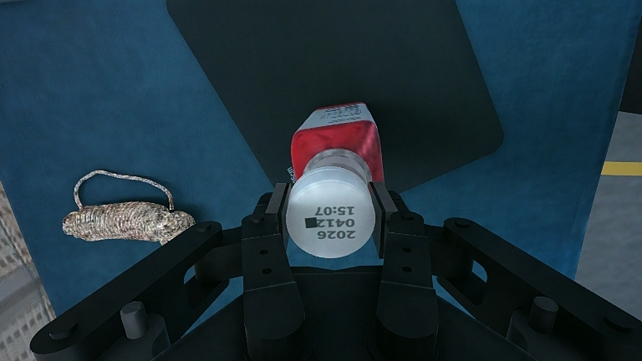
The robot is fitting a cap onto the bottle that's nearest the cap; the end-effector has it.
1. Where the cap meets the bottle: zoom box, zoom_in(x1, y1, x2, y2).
zoom_in(290, 120, 420, 250)
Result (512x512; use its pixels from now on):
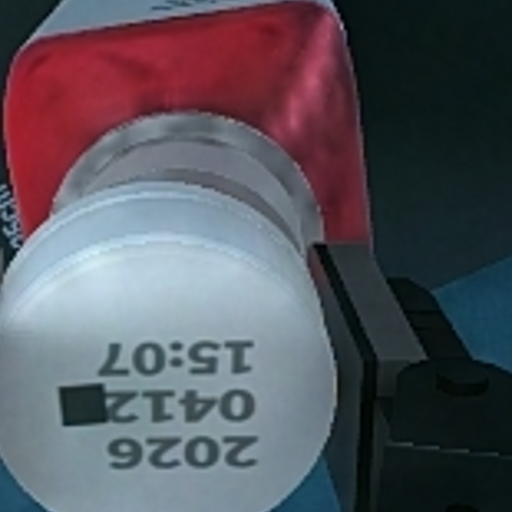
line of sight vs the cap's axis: 27°
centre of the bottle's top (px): (179, 291)
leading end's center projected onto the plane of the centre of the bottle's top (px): (163, 297)
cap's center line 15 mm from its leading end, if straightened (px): (147, 387)
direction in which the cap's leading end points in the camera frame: [0.00, -0.38, 0.92]
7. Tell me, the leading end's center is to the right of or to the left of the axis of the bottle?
left
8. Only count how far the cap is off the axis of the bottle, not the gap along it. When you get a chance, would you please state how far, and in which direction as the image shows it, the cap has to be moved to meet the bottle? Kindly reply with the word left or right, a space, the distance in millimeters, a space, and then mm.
right 2 mm
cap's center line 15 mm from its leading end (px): (160, 394)
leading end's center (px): (156, 333)
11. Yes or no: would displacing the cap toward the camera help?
Yes
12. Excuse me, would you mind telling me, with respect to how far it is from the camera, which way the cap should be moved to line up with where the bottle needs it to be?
Nearer the camera
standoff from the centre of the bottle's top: 12 mm
